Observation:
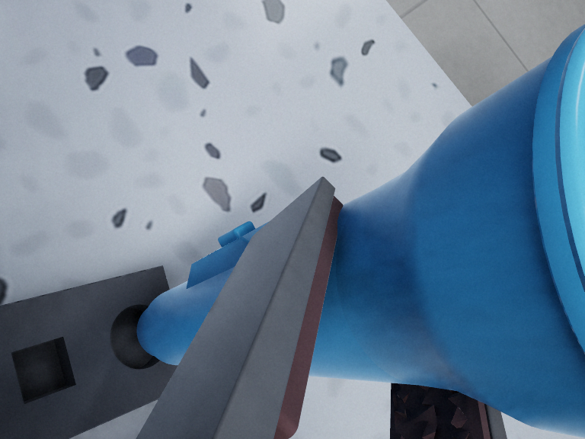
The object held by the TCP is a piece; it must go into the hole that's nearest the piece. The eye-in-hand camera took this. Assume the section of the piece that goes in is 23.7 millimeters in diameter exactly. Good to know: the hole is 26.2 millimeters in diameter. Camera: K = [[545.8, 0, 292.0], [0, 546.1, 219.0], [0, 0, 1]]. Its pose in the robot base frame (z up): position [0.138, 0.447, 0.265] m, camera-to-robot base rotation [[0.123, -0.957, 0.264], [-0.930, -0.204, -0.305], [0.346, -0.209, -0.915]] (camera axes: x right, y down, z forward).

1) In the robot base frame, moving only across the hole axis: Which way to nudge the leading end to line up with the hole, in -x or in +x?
-x
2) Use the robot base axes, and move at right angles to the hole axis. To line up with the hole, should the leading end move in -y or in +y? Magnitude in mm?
+y, 7.6 mm
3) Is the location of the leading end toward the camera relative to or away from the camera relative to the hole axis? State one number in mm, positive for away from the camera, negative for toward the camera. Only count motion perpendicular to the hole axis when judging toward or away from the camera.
9.0
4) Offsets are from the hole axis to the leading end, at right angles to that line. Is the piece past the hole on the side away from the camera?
Yes
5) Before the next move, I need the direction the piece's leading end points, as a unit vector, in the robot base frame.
[-0.06, 0.15, -0.99]
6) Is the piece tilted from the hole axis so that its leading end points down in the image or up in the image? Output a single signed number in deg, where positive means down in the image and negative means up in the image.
-0.4
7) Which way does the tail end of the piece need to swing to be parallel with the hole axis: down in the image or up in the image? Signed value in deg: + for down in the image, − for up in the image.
-0.4
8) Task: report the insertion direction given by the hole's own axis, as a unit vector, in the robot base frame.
[-0.14, 0.34, -0.93]
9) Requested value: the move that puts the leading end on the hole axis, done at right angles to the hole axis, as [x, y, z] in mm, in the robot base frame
[-3.5, 7.6, 3.3]
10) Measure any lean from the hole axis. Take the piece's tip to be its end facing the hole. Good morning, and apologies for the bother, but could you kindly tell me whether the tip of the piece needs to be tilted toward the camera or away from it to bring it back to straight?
Toward
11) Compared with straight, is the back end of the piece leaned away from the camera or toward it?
Toward the camera
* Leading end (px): x=163, y=329
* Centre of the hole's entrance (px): x=140, y=336
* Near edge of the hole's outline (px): x=110, y=343
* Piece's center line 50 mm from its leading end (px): x=205, y=320
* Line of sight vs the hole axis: 26.6 degrees
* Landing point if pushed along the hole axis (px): x=160, y=330
